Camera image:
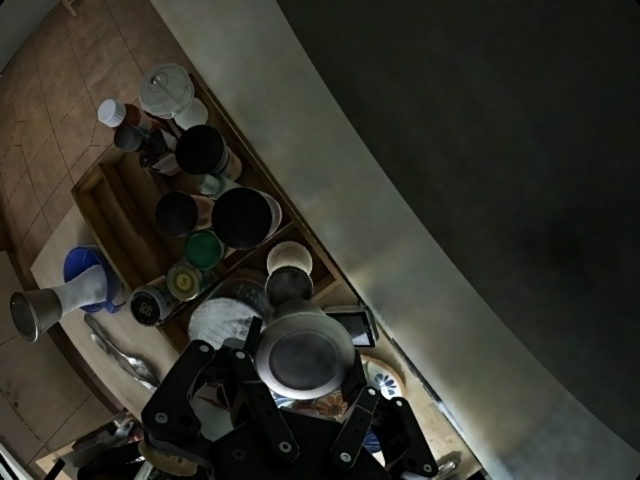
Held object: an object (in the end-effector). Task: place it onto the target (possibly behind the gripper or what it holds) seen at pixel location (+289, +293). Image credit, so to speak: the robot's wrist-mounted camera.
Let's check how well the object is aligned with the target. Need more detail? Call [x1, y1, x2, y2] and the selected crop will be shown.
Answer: [210, 250, 390, 430]
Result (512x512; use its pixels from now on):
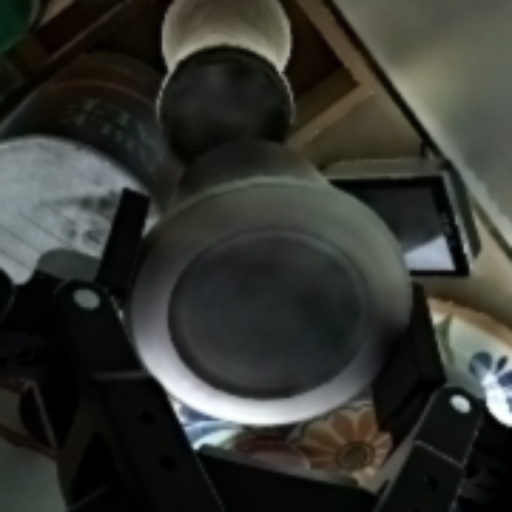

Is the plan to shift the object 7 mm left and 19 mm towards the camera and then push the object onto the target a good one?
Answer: Not yet. Tilt the object's rear end 2° left and 2° away from the camera, pivoting on its leading end. Then make that move, and push it straight on.
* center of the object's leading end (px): (251, 216)
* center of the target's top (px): (225, 122)
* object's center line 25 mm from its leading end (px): (257, 251)
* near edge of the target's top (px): (223, 57)
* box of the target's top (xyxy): [159, 58, 291, 183]
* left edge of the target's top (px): (158, 124)
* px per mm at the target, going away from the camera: 2.9
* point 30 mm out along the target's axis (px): (225, 153)
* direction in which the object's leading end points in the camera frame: [-0.14, -0.07, 0.99]
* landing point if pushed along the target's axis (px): (247, 175)
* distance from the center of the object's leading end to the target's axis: 20 mm
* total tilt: 3°
